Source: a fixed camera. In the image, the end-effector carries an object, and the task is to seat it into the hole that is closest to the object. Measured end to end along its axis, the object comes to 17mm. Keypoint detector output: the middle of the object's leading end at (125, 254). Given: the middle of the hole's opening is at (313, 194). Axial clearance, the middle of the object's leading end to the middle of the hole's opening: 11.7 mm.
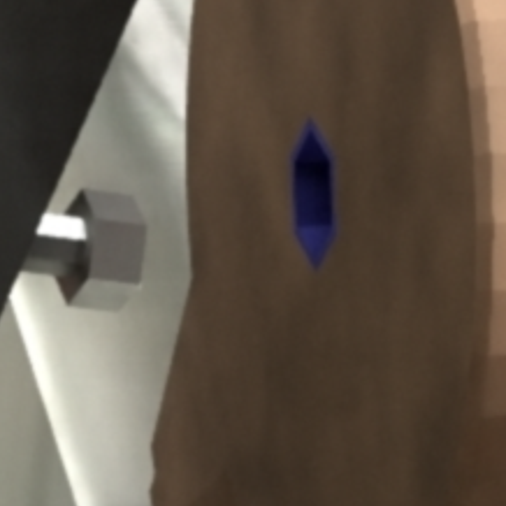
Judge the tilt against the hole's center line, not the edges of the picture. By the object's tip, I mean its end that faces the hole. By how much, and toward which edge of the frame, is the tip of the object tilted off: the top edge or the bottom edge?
9.4° toward the bottom edge

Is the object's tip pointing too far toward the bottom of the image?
Yes

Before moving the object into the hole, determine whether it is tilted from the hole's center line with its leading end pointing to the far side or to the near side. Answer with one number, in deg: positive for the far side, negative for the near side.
5.6

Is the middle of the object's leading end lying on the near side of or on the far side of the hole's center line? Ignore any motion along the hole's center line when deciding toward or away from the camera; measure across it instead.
Near side

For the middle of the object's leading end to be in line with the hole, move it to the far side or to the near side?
Far side

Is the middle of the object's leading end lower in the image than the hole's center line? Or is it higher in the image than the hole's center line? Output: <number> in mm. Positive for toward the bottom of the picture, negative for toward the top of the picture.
2.4
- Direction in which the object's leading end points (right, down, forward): [0.91, 0.11, 0.40]
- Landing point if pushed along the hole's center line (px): (377, 243)
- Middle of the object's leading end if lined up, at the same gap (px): (72, 203)
